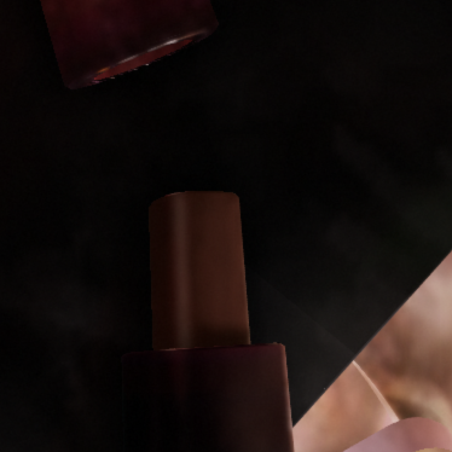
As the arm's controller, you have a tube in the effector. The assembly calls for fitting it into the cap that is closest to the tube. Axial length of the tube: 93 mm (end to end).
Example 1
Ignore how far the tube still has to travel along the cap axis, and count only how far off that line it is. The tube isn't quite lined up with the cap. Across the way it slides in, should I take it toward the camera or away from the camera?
toward

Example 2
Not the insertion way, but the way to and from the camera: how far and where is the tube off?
3.3 mm too far from the camera

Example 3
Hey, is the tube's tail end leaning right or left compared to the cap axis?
left

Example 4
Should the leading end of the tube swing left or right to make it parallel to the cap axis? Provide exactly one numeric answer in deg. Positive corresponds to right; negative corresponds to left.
-15.1

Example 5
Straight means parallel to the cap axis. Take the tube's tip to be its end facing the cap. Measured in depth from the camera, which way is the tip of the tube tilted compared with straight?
Away from the camera

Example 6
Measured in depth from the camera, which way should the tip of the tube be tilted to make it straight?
Toward the camera

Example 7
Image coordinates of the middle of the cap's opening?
(142, 60)

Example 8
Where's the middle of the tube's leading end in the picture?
(193, 199)

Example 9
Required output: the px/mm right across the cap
8.6

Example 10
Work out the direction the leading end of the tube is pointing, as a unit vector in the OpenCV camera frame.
[-0.06, -1.00, -0.04]

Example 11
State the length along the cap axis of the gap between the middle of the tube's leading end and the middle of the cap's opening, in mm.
17.5 mm

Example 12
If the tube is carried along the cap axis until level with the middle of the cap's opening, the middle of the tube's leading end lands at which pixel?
(146, 61)

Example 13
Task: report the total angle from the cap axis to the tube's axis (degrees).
22.6 degrees

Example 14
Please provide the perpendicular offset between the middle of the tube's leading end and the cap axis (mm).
3.3 mm
